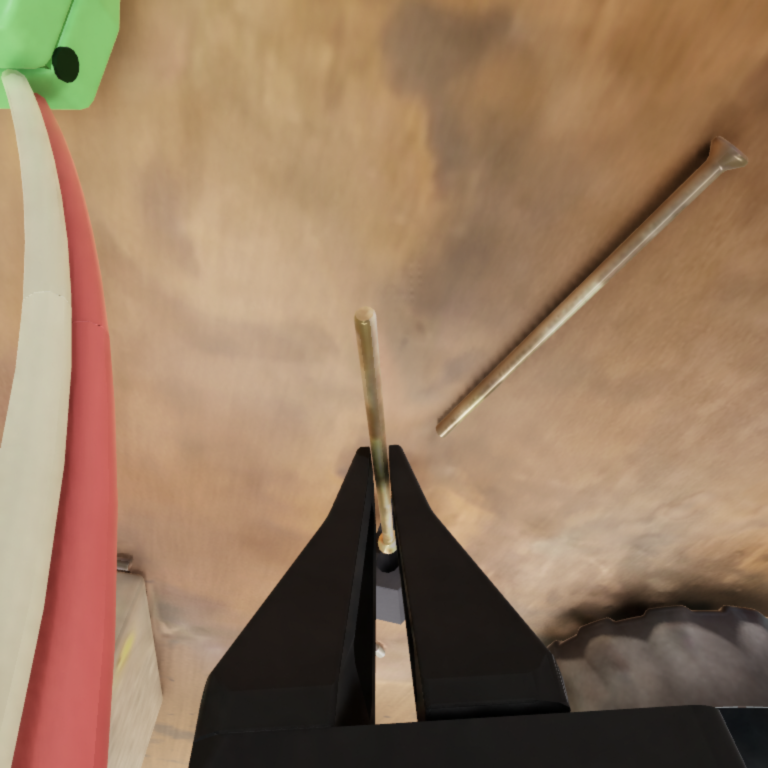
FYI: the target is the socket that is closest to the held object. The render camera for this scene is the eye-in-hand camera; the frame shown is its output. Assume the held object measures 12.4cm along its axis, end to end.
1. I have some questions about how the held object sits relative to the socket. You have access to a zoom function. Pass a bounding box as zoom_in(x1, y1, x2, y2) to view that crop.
zoom_in(310, 470, 440, 600)
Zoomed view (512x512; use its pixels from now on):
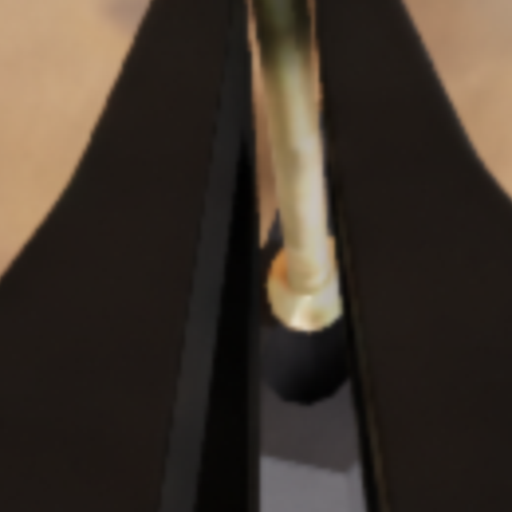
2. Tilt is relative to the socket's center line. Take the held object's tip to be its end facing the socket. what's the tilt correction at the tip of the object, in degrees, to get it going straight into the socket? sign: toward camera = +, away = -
+13°
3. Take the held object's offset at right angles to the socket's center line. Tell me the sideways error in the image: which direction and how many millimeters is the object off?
Right, 1 mm
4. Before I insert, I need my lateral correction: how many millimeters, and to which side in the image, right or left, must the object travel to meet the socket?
1 mm, left
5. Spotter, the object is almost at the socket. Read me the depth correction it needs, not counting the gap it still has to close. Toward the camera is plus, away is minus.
+4 mm
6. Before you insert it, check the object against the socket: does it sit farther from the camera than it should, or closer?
Farther
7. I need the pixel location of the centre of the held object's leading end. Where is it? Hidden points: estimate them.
(311, 286)
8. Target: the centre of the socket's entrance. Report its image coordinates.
(308, 356)
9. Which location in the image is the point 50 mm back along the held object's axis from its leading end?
(287, 68)
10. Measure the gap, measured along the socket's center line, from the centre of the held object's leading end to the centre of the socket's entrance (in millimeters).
6 mm
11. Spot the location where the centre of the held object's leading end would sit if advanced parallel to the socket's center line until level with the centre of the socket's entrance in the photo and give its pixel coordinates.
(314, 321)
